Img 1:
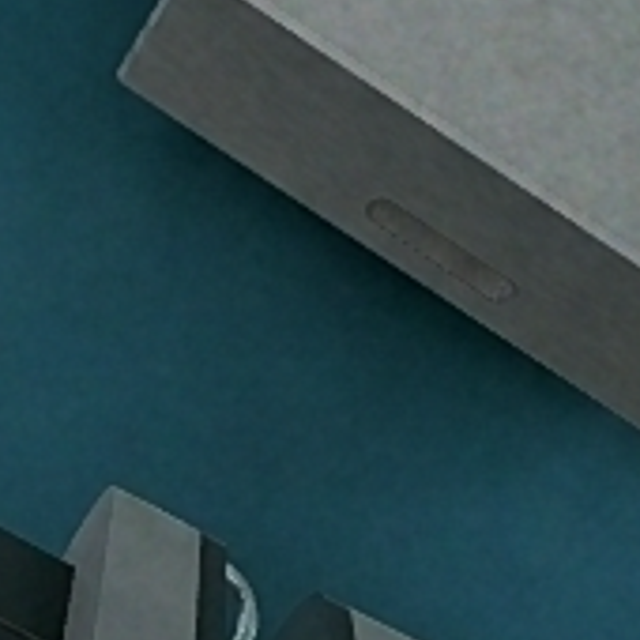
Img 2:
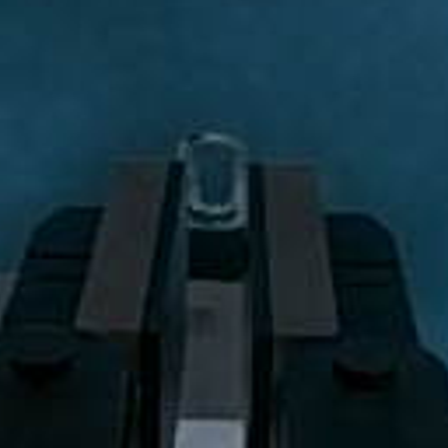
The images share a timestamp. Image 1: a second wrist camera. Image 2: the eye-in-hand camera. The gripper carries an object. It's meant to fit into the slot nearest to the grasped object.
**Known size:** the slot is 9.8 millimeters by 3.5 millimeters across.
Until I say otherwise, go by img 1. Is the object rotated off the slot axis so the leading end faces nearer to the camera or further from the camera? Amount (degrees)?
Further, 10 deg
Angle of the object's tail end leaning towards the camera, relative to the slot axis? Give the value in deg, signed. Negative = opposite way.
10
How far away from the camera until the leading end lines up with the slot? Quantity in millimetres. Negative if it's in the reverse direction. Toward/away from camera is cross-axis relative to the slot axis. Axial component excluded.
0.5
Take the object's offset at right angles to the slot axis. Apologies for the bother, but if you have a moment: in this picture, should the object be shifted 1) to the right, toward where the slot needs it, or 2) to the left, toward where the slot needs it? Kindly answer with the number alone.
1
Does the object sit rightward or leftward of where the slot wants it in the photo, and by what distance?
Leftward, 1.9 mm
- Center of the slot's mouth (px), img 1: (441, 251)
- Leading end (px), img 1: (221, 559)
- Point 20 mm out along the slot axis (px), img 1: (285, 515)
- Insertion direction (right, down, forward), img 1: [0.50, -0.83, 0.25]
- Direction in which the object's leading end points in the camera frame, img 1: [0.39, -0.82, 0.42]
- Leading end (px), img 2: (210, 225)
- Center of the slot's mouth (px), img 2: (172, 320)
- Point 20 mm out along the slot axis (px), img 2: (188, 242)
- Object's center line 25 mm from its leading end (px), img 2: (219, 146)
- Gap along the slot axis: 24.6 mm
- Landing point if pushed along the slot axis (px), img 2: (188, 322)
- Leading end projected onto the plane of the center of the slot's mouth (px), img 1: (416, 232)
